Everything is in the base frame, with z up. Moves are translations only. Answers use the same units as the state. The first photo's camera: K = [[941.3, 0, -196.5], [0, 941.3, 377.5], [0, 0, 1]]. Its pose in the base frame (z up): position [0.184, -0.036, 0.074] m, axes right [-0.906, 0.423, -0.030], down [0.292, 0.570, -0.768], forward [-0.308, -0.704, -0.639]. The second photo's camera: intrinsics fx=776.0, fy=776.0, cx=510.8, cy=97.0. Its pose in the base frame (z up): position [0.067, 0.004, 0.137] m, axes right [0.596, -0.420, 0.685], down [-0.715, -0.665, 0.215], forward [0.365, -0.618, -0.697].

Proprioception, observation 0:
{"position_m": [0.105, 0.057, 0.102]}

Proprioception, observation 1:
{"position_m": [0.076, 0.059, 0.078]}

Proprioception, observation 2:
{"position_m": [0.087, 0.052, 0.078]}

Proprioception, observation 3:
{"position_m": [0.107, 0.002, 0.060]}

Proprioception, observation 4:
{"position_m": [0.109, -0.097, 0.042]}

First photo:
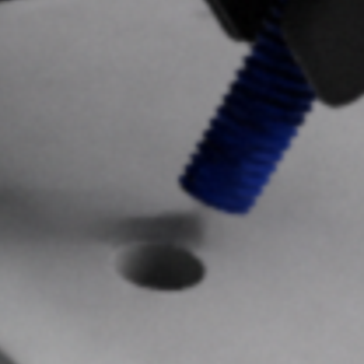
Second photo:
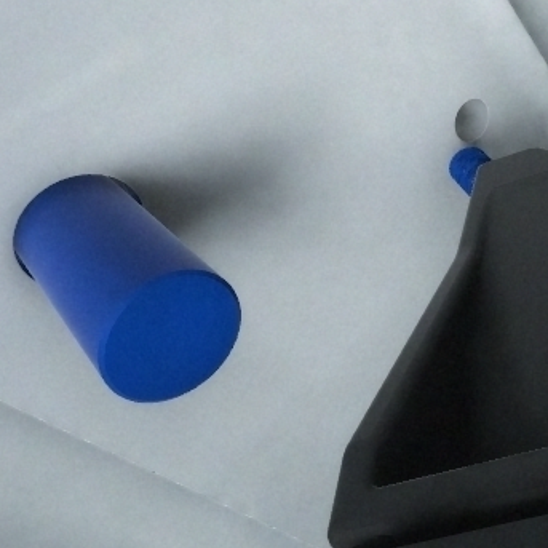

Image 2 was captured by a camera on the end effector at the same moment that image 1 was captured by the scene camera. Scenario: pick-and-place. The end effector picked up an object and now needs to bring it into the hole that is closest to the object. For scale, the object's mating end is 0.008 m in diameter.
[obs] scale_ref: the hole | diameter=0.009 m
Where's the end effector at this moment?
[0.109, -0.097, 0.042]
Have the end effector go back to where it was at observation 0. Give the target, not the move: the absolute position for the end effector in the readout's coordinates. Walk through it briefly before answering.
Now at [0.109, -0.097, 0.042]
Move by [-0.004, 0.154, 0.060]
x: 0.109 - 0.004 = 0.105
y: -0.097 + 0.154 = 0.057
z: 0.042 + 0.060 = 0.102
=> [0.105, 0.057, 0.102]
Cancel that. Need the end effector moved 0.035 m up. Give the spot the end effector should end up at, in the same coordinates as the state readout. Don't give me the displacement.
[0.109, -0.097, 0.077]
